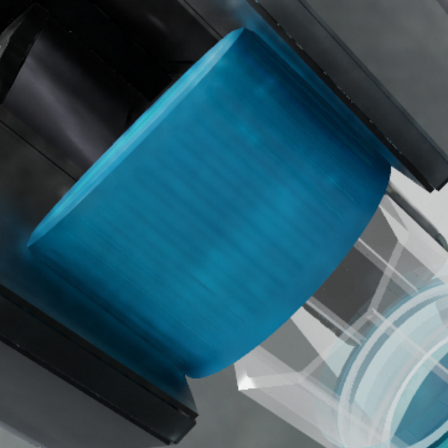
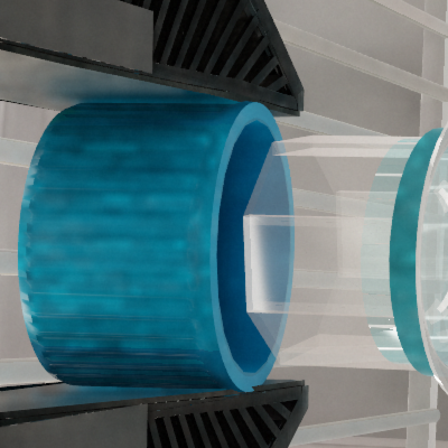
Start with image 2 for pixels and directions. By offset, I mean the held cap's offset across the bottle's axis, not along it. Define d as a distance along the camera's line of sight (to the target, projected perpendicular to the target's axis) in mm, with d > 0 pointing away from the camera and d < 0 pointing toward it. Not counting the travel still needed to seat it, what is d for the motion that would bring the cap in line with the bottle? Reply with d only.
3.5

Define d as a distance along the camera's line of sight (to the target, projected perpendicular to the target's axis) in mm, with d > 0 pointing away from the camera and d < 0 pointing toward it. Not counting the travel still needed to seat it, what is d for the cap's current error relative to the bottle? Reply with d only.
-3.5

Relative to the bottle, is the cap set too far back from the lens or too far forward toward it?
Too far forward toward the lens, 3.5 mm.

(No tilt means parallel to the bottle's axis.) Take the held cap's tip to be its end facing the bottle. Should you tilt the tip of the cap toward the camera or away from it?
toward
